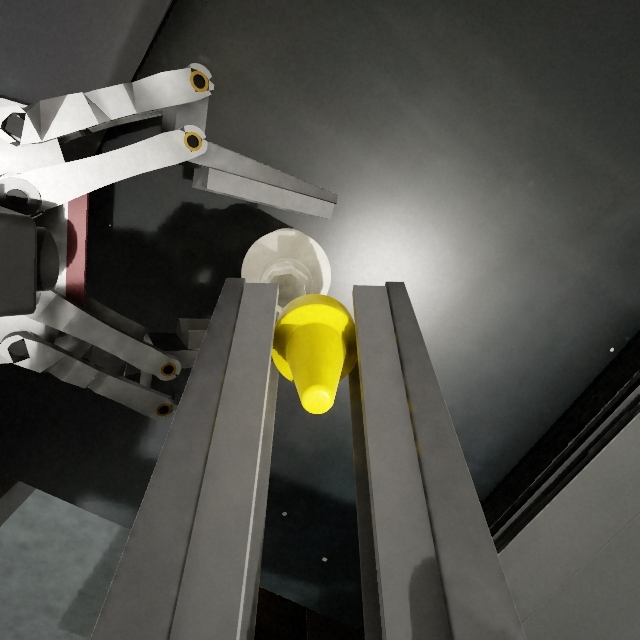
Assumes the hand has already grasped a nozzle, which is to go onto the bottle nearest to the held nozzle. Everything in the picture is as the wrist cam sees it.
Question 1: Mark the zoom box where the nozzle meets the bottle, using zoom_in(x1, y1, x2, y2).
zoom_in(160, 200, 390, 430)
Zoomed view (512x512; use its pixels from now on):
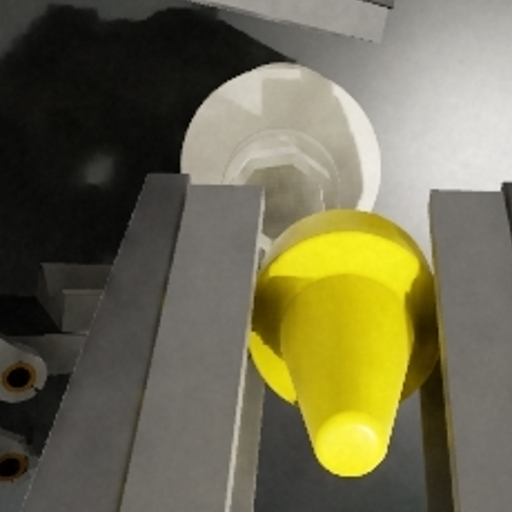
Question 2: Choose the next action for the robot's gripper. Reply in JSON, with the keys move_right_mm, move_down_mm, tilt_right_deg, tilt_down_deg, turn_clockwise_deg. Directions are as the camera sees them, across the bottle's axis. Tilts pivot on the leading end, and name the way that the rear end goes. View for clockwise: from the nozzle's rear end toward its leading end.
{"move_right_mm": -7.2, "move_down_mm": -6.0, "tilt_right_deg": 4, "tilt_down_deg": -1, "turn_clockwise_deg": 0}
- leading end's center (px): (344, 293)
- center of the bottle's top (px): (280, 209)
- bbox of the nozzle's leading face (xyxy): [256, 207, 432, 374]
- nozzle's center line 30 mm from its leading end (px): (349, 421)
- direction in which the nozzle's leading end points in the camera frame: [-0.03, -0.29, 0.96]
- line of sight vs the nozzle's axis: 19 deg
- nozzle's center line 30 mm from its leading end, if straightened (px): (374, 414)
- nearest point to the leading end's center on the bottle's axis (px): (279, 243)
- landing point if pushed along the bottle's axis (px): (334, 251)
